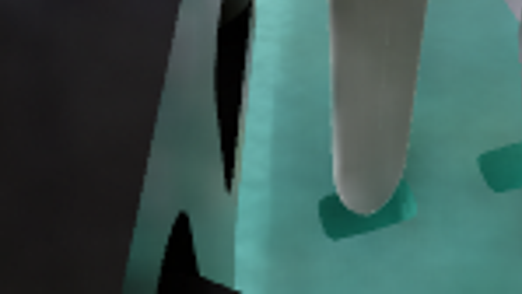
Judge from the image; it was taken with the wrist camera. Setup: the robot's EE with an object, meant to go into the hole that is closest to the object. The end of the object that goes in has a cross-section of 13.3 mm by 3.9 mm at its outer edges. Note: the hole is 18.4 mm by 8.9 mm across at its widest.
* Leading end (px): [367, 207]
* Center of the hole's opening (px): [367, 207]
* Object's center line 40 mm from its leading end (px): [375, 41]
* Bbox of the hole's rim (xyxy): [318, 177, 417, 239]
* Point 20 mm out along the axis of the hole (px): [371, 142]
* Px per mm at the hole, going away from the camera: 5.2
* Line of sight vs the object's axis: 32.5°
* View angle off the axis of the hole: 30.3°
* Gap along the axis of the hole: 12.6 mm
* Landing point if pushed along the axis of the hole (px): [365, 247]
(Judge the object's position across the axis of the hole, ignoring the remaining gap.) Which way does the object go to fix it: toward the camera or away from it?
Away from the camera, 7.4 mm.
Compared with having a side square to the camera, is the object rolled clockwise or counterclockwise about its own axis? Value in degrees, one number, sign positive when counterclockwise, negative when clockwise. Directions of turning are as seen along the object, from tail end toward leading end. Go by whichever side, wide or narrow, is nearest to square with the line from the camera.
24.6
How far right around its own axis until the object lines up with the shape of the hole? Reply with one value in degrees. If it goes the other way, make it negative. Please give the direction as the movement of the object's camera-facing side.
-3.5
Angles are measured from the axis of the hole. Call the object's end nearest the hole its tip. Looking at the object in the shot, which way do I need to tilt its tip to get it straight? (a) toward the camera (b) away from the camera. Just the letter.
b
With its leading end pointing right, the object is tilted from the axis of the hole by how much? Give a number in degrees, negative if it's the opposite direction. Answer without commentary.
0.4
